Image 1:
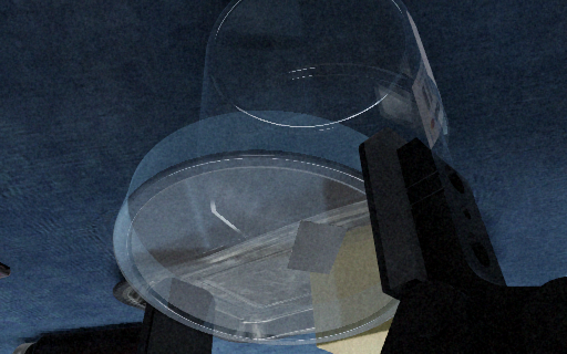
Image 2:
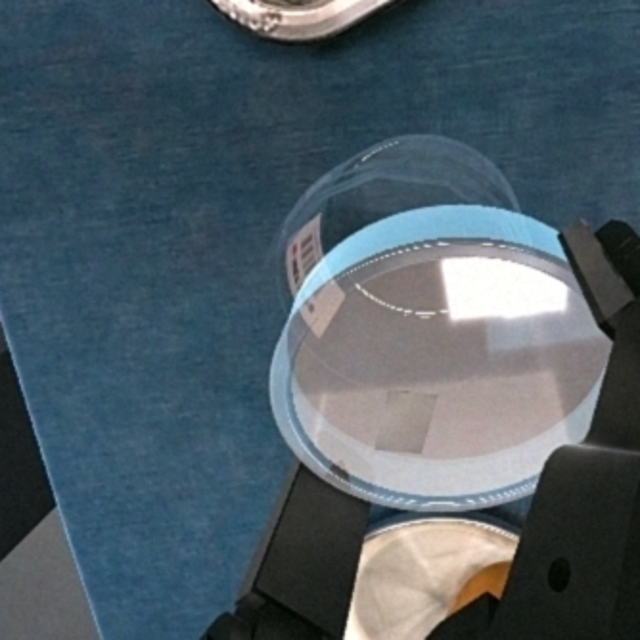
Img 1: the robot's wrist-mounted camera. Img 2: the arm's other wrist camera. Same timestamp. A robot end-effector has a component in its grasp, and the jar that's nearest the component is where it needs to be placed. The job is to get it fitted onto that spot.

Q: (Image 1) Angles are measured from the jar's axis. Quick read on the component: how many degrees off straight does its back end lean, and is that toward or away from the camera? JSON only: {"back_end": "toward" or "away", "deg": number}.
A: {"back_end": "toward", "deg": 11}
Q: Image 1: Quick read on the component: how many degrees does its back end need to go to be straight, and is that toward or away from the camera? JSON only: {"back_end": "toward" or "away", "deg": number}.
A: {"back_end": "away", "deg": 11}
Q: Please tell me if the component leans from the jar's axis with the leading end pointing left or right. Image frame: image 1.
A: right
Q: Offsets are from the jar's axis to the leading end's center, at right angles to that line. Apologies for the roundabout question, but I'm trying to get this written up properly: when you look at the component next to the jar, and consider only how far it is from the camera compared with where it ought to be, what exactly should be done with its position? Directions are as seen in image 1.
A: Move it farther from the camera
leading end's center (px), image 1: [273, 229]
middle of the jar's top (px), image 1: [326, 194]
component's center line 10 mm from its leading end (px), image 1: [271, 257]
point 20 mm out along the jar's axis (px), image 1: [333, 250]
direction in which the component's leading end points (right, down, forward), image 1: [0.05, -0.68, 0.73]
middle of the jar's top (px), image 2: [399, 302]
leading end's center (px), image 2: [455, 349]
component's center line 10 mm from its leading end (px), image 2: [457, 381]
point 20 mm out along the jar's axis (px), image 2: [385, 340]
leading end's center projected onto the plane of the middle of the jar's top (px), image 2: [457, 320]
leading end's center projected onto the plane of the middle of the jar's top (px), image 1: [272, 188]
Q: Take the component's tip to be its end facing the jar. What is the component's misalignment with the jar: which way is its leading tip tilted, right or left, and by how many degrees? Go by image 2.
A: Left, 7 degrees
